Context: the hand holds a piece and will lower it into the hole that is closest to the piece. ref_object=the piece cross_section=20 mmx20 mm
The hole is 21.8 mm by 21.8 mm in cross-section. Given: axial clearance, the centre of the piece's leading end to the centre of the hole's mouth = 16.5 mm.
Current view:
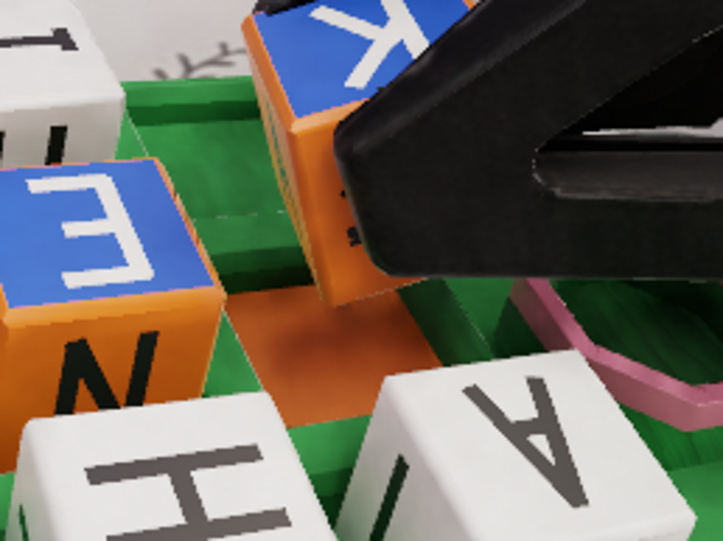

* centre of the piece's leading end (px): (404, 217)
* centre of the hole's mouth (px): (347, 321)
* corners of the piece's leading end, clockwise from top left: (277, 186), (472, 129), (545, 251), (327, 317)
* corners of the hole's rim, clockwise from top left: (199, 256), (401, 235), (502, 390), (283, 425)
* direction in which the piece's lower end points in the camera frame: [0.16, 0.82, 0.54]
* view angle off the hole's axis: 50°
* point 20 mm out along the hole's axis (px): (396, 163)
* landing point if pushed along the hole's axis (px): (363, 347)
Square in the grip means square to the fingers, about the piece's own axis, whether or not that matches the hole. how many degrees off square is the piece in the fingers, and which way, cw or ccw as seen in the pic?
6° cw
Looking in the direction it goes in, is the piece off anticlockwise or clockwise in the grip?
clockwise
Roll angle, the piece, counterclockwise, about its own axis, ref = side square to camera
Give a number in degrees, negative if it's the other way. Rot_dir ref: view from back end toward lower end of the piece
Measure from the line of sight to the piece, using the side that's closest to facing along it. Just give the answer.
10
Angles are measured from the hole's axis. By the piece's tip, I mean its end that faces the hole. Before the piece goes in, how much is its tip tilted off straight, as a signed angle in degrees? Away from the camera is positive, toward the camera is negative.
+6°
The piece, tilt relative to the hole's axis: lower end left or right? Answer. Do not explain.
right
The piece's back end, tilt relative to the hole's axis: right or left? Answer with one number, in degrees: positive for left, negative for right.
22
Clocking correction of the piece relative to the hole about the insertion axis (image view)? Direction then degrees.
CCW 9 deg
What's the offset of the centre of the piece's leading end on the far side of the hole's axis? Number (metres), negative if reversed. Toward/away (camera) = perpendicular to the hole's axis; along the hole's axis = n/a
-0.0029
